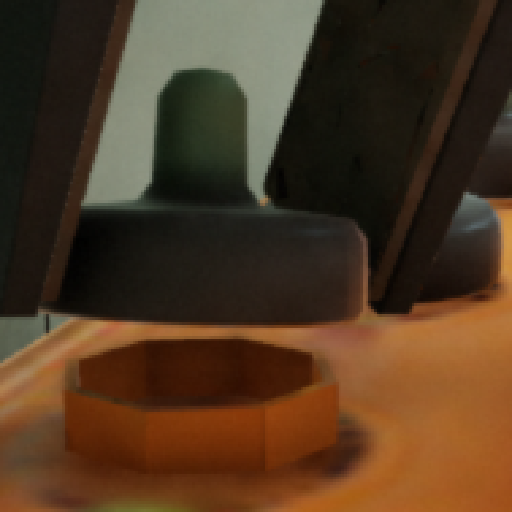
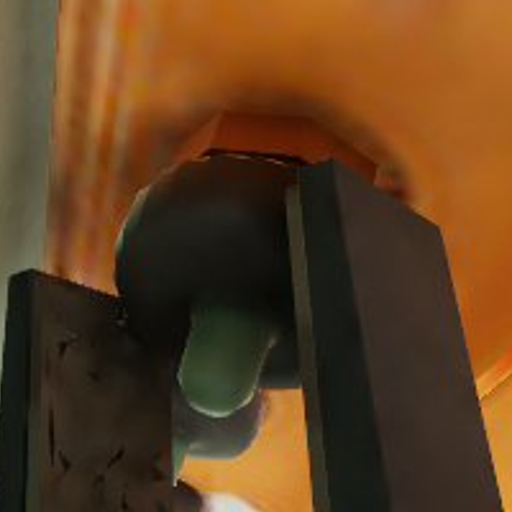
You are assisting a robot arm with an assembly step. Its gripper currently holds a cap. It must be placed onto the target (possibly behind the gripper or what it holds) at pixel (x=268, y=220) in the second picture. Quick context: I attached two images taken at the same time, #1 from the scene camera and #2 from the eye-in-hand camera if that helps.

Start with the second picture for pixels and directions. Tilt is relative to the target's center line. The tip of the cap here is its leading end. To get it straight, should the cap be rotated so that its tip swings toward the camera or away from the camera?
Toward the camera
